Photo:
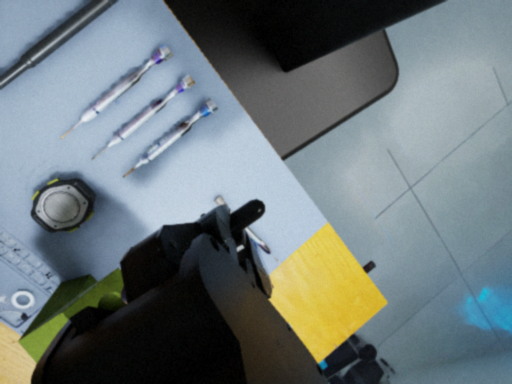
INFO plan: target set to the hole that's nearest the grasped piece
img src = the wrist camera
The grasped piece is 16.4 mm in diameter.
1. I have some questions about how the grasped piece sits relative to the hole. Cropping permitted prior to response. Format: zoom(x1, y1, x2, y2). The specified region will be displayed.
zoom(60, 260, 160, 360)
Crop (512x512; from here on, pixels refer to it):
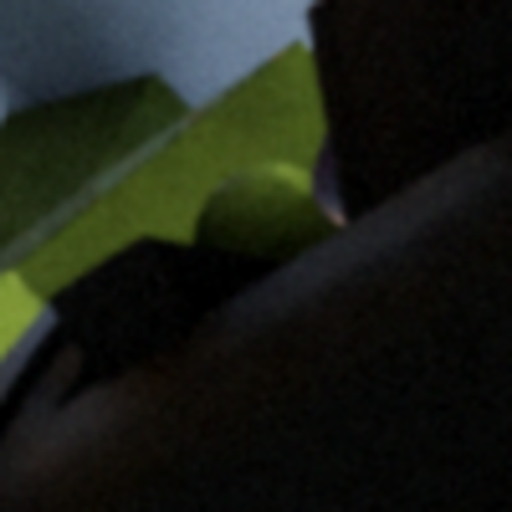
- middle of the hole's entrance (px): (276, 248)
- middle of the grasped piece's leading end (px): (333, 195)
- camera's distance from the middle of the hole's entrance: 23.8 cm
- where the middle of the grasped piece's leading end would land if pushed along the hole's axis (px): (249, 246)
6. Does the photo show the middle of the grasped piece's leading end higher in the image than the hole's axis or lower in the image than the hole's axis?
higher
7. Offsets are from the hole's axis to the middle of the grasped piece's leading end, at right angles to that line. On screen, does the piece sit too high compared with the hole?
Yes
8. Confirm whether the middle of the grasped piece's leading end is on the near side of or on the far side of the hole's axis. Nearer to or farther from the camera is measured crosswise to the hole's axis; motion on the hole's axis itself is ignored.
near side
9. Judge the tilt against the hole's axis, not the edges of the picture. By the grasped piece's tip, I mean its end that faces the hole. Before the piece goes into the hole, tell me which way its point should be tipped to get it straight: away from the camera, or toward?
Away
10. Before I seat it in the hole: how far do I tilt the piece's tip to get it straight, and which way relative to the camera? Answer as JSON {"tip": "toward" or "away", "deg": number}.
{"tip": "away", "deg": 21.8}
